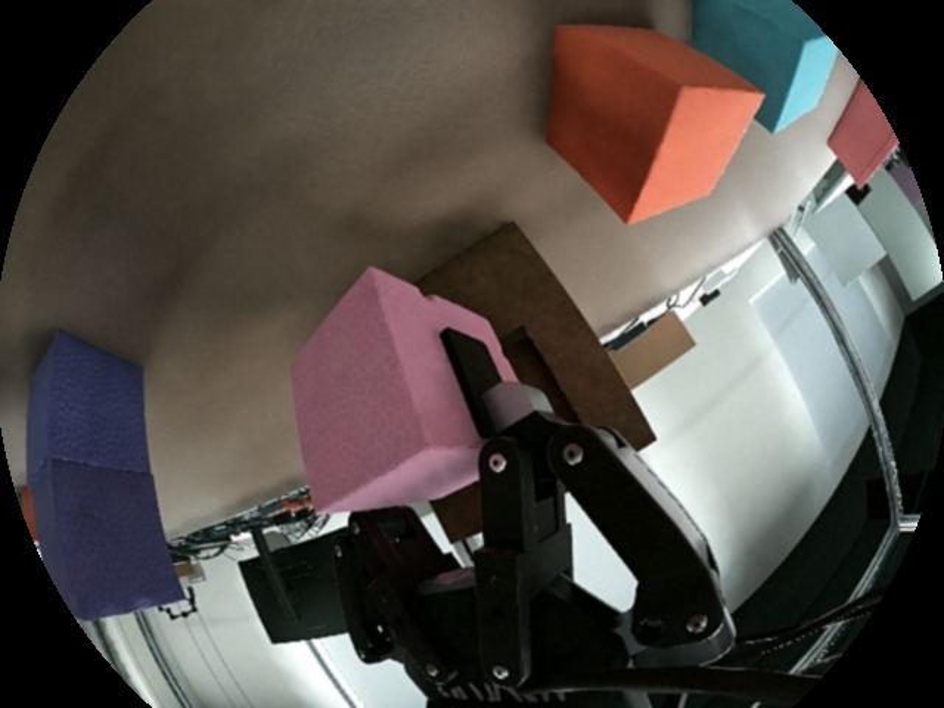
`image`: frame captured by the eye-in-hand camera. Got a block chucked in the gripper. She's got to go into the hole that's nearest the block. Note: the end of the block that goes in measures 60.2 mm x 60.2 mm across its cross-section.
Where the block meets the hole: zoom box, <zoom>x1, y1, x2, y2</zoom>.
<zoom>220, 230, 610, 620</zoom>
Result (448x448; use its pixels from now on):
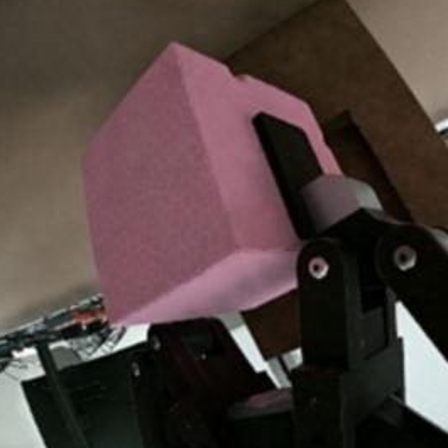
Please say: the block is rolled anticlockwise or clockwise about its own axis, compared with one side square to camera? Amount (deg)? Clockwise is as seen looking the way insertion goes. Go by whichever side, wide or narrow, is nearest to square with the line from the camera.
Anticlockwise, 32°
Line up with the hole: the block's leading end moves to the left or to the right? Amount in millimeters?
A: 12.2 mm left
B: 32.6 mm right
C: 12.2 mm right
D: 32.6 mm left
C
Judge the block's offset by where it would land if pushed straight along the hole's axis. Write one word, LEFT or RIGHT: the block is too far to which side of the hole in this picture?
LEFT
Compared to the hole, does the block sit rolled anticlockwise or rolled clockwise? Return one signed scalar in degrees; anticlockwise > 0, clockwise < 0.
-1
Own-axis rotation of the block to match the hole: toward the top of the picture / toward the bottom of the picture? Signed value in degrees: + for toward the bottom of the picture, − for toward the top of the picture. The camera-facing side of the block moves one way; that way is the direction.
-1
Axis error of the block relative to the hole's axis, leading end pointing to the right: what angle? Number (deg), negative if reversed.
19
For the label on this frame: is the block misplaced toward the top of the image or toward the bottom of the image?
Bottom
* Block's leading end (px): (279, 209)
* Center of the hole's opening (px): (322, 203)
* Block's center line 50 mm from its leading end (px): (172, 200)
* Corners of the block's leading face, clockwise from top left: (208, 182), (307, 101), (379, 244), (252, 308)
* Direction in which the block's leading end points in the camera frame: [0.58, 0.18, 0.79]
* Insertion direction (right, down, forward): [0.29, 0.20, 0.93]
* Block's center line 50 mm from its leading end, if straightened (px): (217, 201)
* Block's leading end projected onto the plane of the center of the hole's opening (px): (294, 211)
